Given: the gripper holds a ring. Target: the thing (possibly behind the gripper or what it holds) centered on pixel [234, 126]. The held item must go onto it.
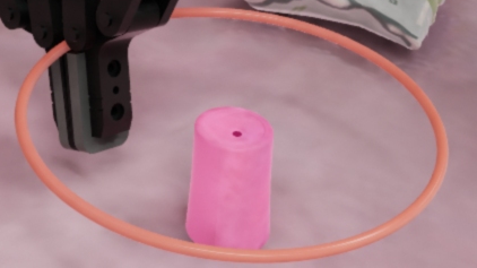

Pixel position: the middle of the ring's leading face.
(236, 120)
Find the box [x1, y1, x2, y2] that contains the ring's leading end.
[15, 14, 446, 265]
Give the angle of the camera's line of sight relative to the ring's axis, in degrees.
55°
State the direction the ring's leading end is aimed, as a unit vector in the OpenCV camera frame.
[-0.15, 0.84, 0.51]
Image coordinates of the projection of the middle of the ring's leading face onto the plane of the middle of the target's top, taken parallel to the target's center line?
(233, 139)
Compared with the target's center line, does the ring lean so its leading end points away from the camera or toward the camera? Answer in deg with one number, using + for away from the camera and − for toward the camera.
3
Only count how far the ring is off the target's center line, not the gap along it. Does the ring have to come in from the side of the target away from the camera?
No
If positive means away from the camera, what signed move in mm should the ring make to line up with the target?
+8.1 mm
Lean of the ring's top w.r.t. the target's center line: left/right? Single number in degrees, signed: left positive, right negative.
1
